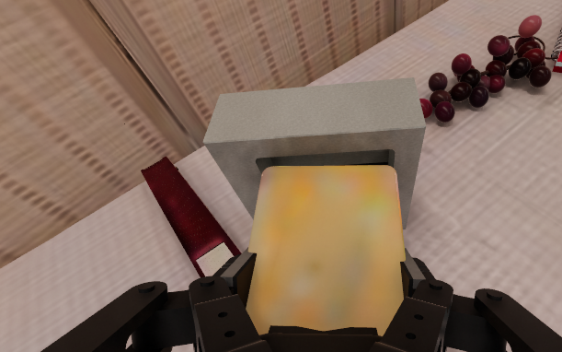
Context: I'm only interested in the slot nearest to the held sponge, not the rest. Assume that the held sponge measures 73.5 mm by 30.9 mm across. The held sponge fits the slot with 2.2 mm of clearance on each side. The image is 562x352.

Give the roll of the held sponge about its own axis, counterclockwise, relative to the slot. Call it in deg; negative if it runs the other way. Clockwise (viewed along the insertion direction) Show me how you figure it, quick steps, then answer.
Across its leading end, its midline runs from (269, 180) to (392, 179)
Matched to the slot, that would run from (269, 181) to (393, 177)
So it's rolled about 3° clockwise
=> -3
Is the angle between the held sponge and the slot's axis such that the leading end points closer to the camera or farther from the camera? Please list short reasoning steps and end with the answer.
Leading end at (330, 179)
50 mm back along its center line: (327, 262)
If it were straight, that would be at (329, 259)
The difference has a component of 2.7 px farther from the camera
At about 0.79 px/mm, that's 2.7 / 0.79 = 3.4 mm
Its rear end leans asin(3.4 / 50) = 4° that way, so its leading end points closer to the camera
=> closer
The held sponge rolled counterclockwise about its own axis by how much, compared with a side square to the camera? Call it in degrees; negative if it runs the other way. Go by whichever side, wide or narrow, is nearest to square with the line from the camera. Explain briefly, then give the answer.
Across its leading end, its midline runs from (269, 180) to (392, 179)
Square to the camera, that would run from (268, 177) to (392, 181)
So it's rolled about 5° counterclockwise
=> 5
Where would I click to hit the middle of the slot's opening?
(327, 174)
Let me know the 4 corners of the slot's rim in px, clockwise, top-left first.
(253, 158), (395, 148), (391, 187), (271, 194)
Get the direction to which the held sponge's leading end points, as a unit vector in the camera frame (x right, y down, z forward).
[0.02, -0.86, 0.51]
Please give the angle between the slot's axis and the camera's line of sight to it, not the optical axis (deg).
51
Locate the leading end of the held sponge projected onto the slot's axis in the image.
(327, 178)
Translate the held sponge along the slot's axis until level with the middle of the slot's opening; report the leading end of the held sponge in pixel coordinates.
(330, 174)
